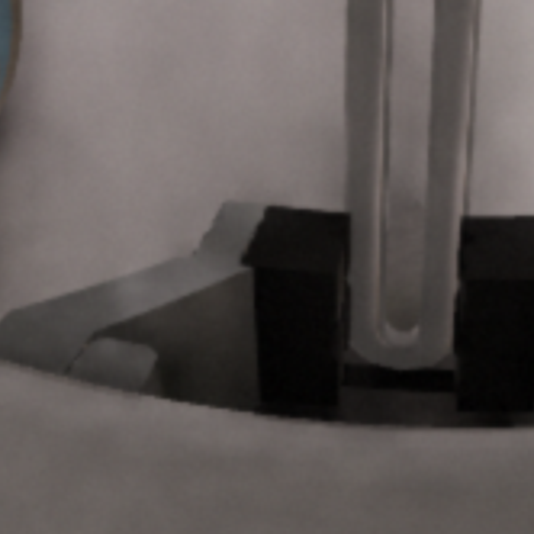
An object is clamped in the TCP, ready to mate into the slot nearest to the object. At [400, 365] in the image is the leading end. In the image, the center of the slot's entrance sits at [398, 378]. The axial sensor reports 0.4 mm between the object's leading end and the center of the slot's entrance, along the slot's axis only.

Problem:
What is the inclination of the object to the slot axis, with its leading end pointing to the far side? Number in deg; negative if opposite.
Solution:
6

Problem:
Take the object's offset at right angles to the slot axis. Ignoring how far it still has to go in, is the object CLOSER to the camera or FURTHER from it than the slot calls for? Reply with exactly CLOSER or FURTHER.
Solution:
FURTHER

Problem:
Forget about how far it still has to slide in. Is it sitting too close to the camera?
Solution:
No

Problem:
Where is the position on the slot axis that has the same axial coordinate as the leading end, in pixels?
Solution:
[398, 376]

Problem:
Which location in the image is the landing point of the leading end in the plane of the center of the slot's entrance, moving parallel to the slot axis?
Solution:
[400, 367]
